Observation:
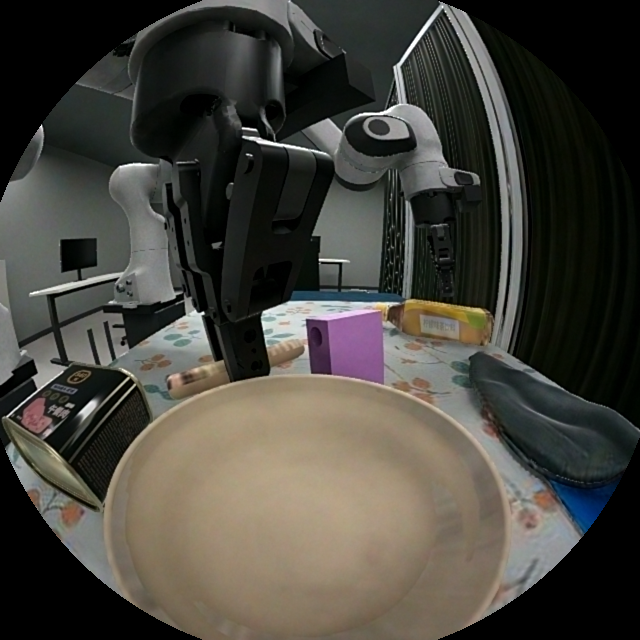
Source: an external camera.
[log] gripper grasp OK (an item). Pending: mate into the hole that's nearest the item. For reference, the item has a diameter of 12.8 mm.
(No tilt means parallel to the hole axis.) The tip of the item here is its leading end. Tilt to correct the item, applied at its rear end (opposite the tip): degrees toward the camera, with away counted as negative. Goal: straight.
-9°
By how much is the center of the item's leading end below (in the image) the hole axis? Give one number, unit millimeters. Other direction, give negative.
4
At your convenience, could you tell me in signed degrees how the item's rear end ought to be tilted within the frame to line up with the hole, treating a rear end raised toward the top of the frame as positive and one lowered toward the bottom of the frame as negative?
+5°
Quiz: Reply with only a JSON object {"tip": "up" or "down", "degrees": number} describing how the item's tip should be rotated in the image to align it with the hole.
{"tip": "down", "degrees": 5}
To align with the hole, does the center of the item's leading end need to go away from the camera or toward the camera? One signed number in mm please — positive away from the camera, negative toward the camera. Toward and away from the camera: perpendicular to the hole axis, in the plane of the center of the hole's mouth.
-8
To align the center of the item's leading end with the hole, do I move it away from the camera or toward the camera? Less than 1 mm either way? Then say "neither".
toward
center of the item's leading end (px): (300, 346)
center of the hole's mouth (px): (316, 336)
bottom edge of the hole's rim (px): (318, 347)
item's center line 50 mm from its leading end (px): (231, 369)
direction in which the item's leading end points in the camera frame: [0.70, -0.19, 0.69]
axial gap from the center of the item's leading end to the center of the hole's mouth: 9 mm
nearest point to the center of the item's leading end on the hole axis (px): (304, 339)
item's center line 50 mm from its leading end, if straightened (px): (225, 363)
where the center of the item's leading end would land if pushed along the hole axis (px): (311, 343)
